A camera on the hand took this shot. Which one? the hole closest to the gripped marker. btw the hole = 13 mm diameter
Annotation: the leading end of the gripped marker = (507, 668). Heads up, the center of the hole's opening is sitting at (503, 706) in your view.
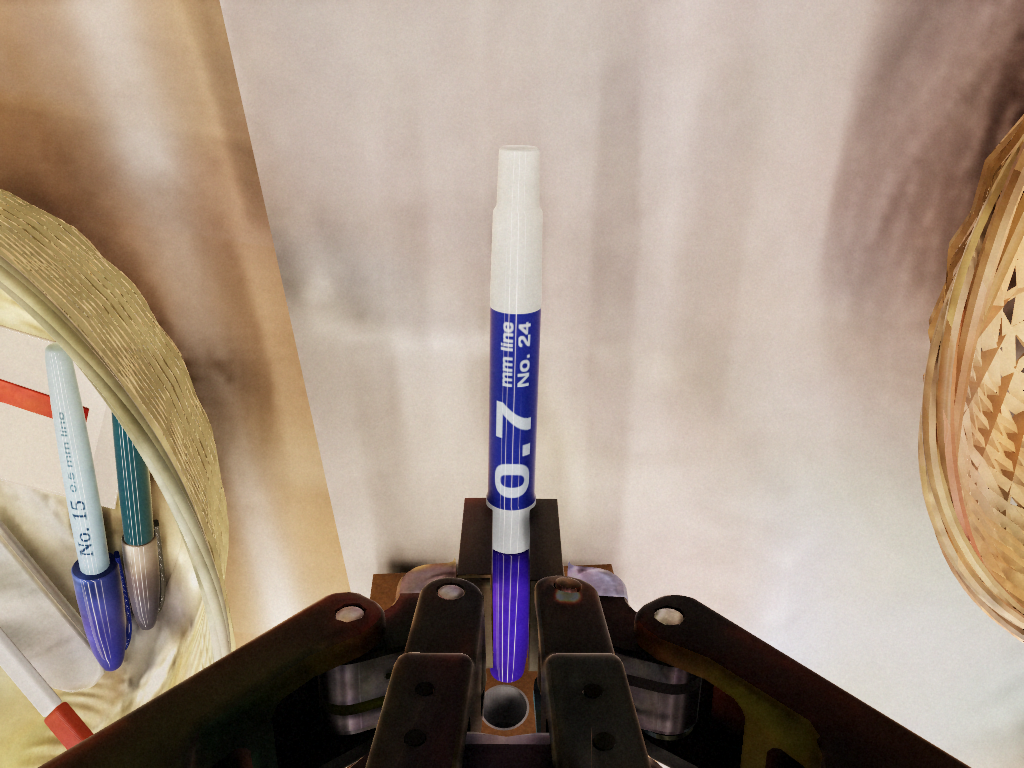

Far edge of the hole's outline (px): (504, 686)
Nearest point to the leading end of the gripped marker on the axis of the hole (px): (504, 671)
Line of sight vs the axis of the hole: 35°
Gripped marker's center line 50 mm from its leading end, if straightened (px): (508, 530)
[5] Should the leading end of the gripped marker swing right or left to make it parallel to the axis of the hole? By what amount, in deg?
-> Right, 1°
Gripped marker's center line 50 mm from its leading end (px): (510, 517)
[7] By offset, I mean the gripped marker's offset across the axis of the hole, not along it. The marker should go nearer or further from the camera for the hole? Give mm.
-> Nearer, 0.8 mm.
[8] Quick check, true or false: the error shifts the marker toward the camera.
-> False
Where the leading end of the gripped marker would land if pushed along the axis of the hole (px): (506, 704)
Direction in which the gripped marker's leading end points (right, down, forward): [-0.02, 0.91, 0.42]
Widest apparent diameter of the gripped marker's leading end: 36 px
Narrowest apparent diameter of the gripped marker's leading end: 28 px
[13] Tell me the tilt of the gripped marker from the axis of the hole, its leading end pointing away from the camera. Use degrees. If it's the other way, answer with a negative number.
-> -6
